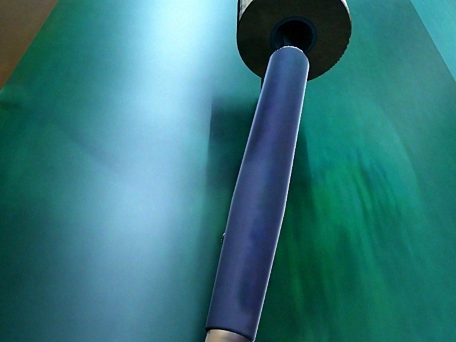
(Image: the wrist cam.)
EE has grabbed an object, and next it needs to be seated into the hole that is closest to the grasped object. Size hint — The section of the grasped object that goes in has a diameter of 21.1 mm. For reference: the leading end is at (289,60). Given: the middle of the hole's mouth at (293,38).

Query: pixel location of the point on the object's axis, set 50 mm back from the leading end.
(275,125)
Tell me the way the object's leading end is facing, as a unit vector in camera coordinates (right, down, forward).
[0.22, -0.77, 0.59]
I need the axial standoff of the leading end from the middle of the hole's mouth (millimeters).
21.6 mm
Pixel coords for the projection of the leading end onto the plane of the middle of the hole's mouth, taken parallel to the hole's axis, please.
(287,38)
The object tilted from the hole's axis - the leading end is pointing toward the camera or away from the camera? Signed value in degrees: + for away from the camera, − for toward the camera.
-1
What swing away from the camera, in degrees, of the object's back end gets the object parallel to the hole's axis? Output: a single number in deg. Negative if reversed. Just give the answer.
-1
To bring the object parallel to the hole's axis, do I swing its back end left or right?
Right
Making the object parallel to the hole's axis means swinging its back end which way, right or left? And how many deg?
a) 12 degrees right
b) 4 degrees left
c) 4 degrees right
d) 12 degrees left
a
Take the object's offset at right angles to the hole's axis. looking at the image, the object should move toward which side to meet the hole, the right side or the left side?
the right side
